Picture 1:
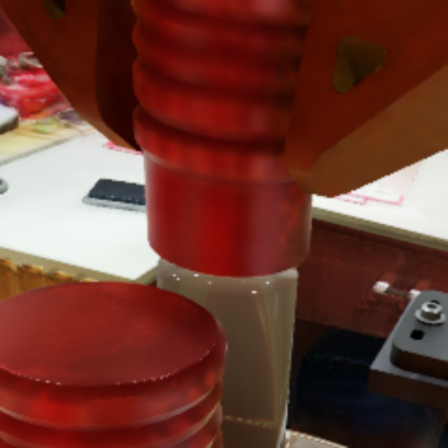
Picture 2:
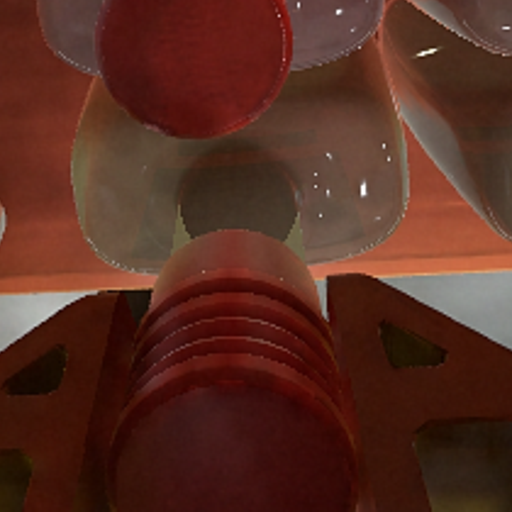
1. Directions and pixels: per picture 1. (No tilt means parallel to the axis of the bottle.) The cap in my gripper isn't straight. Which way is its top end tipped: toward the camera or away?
Toward the camera.
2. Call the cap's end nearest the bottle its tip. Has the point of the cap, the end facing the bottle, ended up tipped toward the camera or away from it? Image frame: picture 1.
Away from it
